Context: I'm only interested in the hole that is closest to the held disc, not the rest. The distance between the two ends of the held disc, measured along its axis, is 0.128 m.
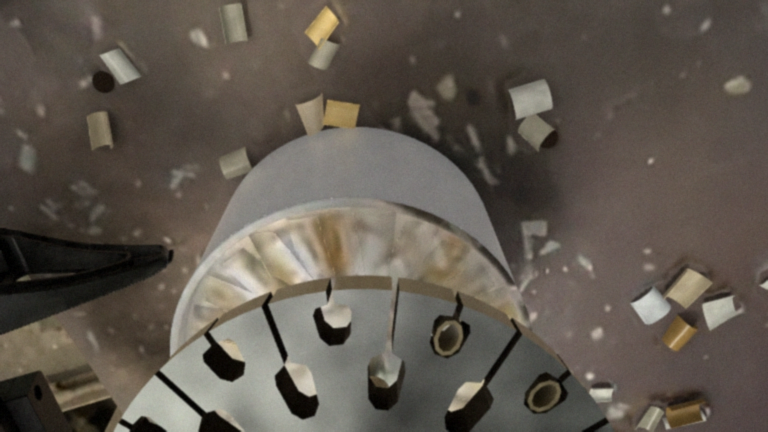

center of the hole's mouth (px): (352, 363)
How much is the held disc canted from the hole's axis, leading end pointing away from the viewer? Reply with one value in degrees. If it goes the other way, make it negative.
+15
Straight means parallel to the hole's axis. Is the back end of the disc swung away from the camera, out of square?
No
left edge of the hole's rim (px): (318, 363)
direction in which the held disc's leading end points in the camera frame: [0.00, -0.15, 0.99]
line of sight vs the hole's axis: 36 degrees
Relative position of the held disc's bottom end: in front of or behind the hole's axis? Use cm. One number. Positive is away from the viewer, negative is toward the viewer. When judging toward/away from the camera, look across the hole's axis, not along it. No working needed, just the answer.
+0.5
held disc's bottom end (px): (372, 393)
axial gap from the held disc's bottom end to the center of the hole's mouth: 1.0 cm
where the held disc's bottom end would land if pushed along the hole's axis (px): (372, 375)
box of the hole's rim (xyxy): [318, 334, 387, 391]
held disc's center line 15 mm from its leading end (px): (371, 412)
